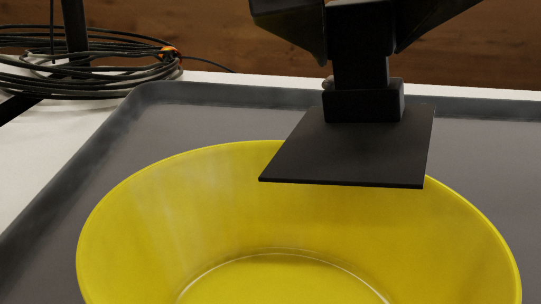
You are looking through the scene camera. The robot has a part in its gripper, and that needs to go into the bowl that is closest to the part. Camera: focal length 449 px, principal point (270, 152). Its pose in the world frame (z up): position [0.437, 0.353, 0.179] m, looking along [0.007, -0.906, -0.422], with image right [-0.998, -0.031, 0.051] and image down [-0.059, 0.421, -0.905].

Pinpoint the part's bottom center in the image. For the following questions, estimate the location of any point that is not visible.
(354, 141)

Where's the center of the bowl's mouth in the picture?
(296, 221)

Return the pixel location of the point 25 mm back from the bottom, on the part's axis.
(349, 85)

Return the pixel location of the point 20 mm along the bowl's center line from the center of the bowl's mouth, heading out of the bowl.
(299, 181)

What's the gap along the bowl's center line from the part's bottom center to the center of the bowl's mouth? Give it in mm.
35.4 mm

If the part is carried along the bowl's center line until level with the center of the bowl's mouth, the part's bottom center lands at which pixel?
(344, 212)

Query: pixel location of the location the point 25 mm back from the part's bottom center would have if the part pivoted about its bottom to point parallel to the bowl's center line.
(363, 83)

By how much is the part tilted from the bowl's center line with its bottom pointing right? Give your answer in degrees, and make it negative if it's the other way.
12

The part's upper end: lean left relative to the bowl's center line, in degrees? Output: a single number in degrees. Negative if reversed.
12

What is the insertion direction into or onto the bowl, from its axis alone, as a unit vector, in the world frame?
[0.00, 0.00, -1.00]

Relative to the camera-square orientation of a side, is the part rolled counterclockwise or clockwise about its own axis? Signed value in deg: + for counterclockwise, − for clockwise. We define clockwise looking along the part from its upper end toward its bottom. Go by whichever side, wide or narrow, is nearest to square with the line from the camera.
-14

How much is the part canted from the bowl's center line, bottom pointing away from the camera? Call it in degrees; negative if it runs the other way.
3

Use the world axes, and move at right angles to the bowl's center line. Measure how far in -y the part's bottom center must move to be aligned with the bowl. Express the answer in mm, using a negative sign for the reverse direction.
-9.6

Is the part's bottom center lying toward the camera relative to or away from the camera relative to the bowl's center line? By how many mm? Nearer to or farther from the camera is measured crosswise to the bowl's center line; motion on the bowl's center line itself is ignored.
away, 12.5 mm

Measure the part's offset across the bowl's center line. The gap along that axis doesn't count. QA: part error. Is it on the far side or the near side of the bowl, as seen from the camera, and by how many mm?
Far side, 12.5 mm

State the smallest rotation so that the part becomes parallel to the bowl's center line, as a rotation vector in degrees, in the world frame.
[2, -13, 0]
